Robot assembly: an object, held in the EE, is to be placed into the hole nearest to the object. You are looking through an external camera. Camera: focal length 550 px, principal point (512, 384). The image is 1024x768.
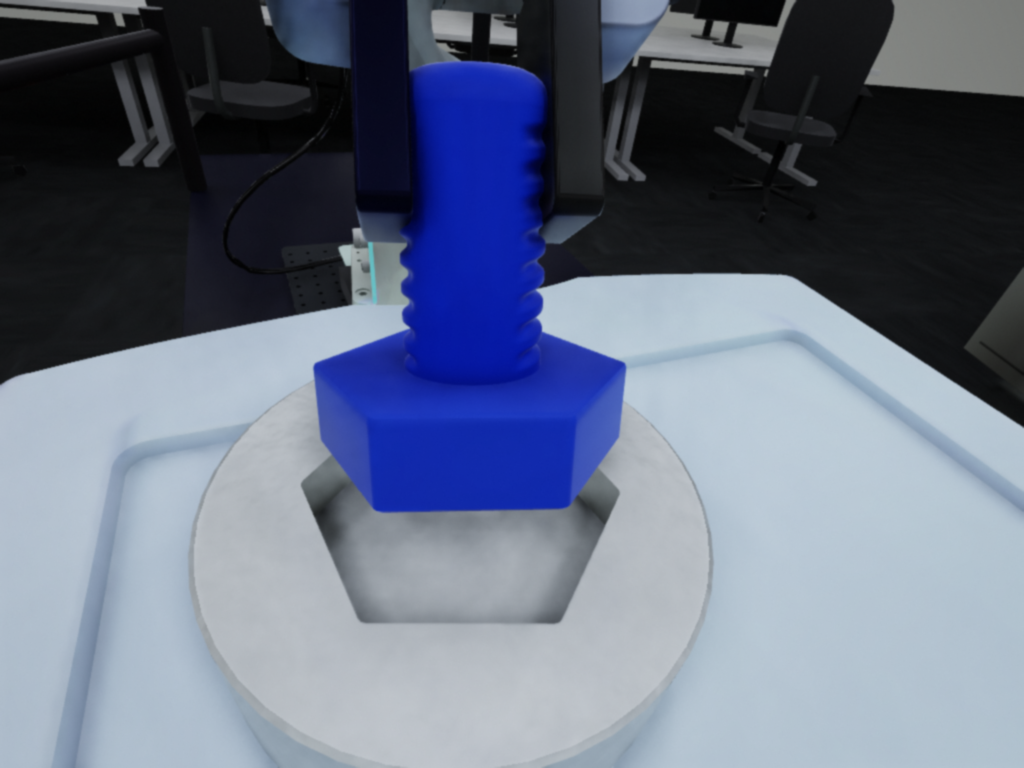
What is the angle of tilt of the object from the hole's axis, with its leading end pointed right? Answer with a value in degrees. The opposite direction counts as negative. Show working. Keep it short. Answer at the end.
Leading end at (472, 439)
50 mm back along its center line: (471, 125)
If it were straight, that would be at (494, 138)
The difference has a component of 25.6 px left
At about 7.66 px/mm, that's 25.6 / 7.66 = 3.3 mm
Its top leans asin(3.3 / 50) = 4° that way, so its leading end points right
Answer: 4
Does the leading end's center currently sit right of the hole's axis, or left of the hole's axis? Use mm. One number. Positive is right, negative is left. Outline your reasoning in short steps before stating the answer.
Leading end at (472, 439), hole at (464, 487)
Gap along the axis ≈ 9.5 mm
Pushed straight in, it lands at (470, 475)
Its miss has a component of 4.5 px right
Scale that way ≈ 5.45 px/mm
Offset = 4.5 / 5.45 = 0.8 mm
Answer: 0.8
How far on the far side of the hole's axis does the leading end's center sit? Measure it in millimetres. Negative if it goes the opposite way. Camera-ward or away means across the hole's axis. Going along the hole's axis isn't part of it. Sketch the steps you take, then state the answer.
Leading end at (472, 439), hole at (464, 487)
Gap along the axis ≈ 9.5 mm
Pushed straight in, it lands at (470, 475)
Its miss has a component of 12.0 px away from the camera
Scale that way ≈ 4.17 px/mm
Offset = 12.0 / 4.17 = 2.9 mm
Answer: 2.9
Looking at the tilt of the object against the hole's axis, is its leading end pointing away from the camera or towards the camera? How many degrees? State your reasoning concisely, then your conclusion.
If it were straight, the object would be seen about 45° from end-on
It's seen about 64° from end-on
Its top leans 64 - 45 = 19° away from the camera, so its leading end points towards the camera
Answer: towards, 19 degrees
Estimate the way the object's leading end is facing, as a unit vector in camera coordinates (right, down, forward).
[-0.02, 0.94, 0.35]
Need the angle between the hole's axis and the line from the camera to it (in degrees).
40 degrees
